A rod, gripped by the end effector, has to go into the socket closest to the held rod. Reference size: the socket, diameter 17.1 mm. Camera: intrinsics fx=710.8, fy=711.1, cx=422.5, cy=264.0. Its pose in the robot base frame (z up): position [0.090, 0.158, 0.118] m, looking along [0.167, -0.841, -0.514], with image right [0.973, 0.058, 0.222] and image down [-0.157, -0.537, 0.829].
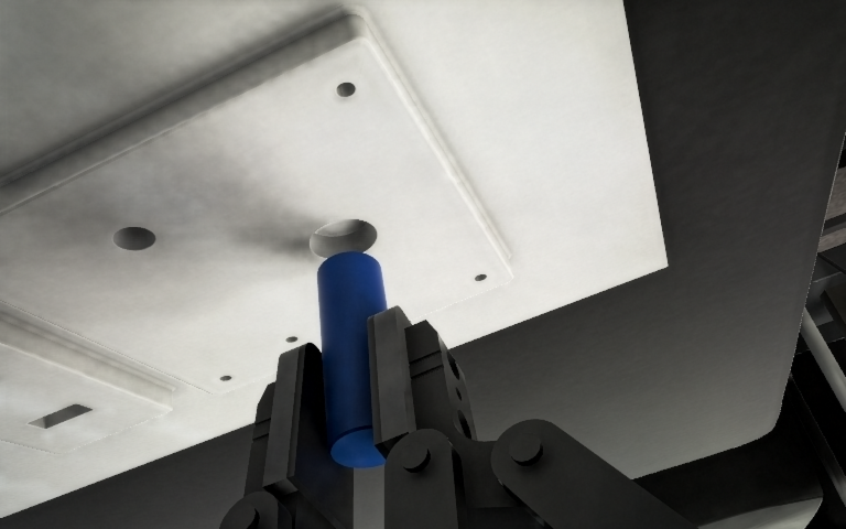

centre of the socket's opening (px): (343, 240)
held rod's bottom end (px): (349, 273)
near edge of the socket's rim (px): (339, 220)
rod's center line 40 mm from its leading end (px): (364, 410)
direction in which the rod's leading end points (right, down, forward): [-0.15, -0.71, 0.69]
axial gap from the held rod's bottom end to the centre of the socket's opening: 9.8 mm
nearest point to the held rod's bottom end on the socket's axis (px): (350, 272)
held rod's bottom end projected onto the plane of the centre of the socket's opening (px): (343, 241)
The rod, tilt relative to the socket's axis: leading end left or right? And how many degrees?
right, 4°
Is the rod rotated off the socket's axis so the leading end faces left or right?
right
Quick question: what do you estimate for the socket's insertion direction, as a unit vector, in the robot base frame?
[0.00, 0.00, -1.00]
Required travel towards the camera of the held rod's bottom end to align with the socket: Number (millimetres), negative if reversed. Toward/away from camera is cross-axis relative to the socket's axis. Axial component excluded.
0.4
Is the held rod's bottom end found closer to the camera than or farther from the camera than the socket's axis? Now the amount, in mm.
farther, 0.4 mm
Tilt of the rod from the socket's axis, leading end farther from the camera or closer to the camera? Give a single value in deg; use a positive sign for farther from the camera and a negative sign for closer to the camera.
12
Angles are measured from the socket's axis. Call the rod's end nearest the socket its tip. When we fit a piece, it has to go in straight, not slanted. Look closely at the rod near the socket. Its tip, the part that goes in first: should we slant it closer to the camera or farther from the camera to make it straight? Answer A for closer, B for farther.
A
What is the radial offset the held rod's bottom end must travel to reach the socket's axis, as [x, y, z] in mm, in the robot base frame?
[0.2, 0.4, 0.0]
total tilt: 13°
